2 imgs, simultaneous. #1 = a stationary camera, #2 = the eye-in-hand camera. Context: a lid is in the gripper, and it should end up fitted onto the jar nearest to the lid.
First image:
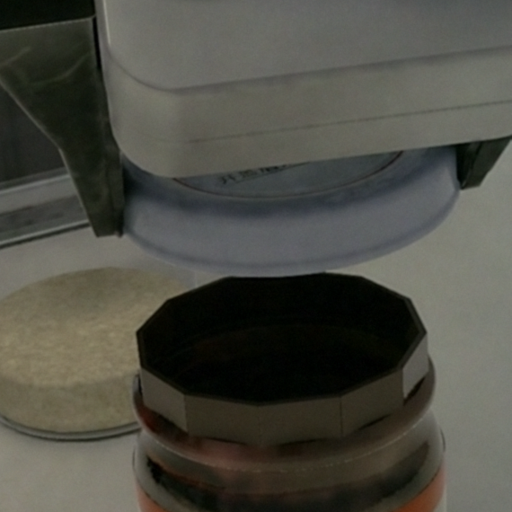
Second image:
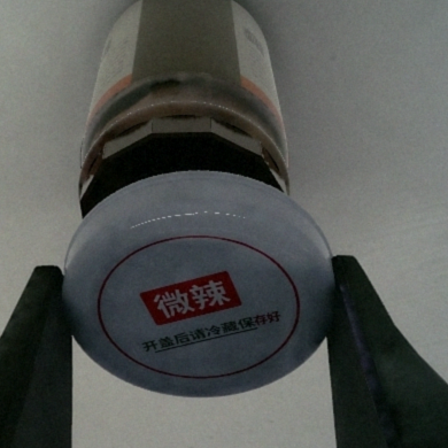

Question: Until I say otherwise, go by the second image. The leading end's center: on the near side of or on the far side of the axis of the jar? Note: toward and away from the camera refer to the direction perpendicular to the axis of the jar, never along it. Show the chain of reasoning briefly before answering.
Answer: The second image: leading end at x=197, y=280, jar at x=183, y=221
The first image: leading end at x=285, y=198, jar at x=277, y=331
Let g be the gap along the axis, d the offset away from the second image's camera, and s the offset to the right in the second image
s ≈ 3.4 mm
In the second image it looks 13.7 mm out along the axis: 0.6 g + 0.8 d - 0.01 s = 13.7
In the first image it looks 24.5 mm out along the axis: 0.88 g - 0.47 d + 0.05 s = 24.5
Solving: g = 26.3 mm, d = -2.5 mm
Final answer: near side
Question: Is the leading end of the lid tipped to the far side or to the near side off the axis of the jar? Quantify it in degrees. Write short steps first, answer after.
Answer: If it were straight, the lid would be seen about 42° from end-on
It's seen about 43° from end-on
Its back end leans 43 - 42 = 1° to the far side, so its leading end points to the near side
Final answer: 1° to the near side
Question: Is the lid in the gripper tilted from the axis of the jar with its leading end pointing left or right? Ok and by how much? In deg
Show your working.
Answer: Leading end at x=197, y=280
10 mm back along its center line: x=197, y=310
If it were straight, that would be at x=198, y=309
The difference has a component of 0.5 px left
At about 4.47 px/mm, that's 0.5 / 4.47 = 0.1 mm
Its back end leans asin(0.1 / 10) = 1° that way, so its leading end points right
Final answer: 1° right
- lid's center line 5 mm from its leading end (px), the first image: x=283, y=174
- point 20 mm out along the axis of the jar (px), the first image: x=271, y=237
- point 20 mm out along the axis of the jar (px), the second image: x=183, y=270
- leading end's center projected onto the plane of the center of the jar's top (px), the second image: x=196, y=214
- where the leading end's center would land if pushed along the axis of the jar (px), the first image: x=293, y=323
